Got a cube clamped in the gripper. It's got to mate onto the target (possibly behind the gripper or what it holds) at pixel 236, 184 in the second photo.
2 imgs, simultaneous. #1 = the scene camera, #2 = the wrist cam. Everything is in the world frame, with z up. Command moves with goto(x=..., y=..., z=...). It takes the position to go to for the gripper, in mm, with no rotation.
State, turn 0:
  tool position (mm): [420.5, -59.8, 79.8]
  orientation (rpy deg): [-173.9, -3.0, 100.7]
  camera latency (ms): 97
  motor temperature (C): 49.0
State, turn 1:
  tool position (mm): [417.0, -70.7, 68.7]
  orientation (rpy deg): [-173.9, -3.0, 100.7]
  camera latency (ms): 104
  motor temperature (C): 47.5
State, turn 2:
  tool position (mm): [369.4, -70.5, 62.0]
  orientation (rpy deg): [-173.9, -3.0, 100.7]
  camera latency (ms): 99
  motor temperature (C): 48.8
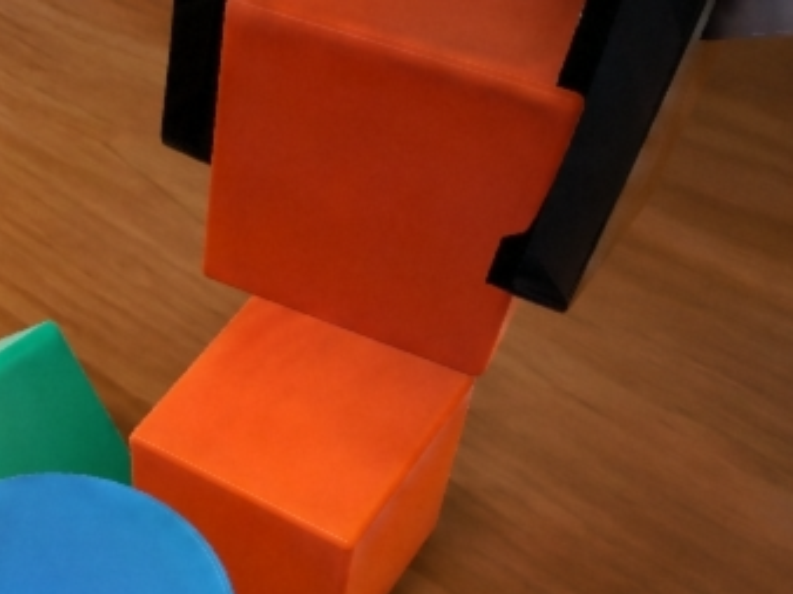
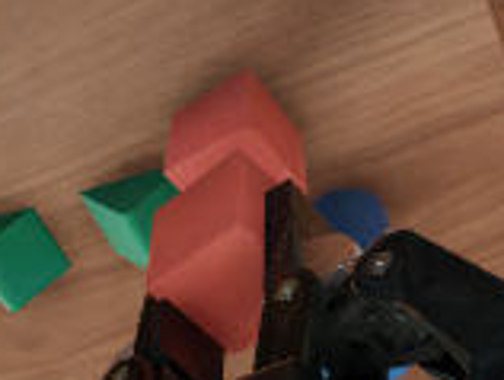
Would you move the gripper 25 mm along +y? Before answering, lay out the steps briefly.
Now at [369.4, -70.5, 62.0]
Move by [0.0, 25.0, 0.0]
x: 369.4 + 0.0 = 369.4
y: -70.5 + 25.0 = -45.5
z: 62.0 + 0.0 = 62.0
Answer: goto(x=369.4, y=-45.5, z=62.0)
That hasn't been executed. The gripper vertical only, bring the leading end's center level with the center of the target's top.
goto(x=369.4, y=-70.5, z=39.7)
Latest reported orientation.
[-173.9, -3.0, 100.7]
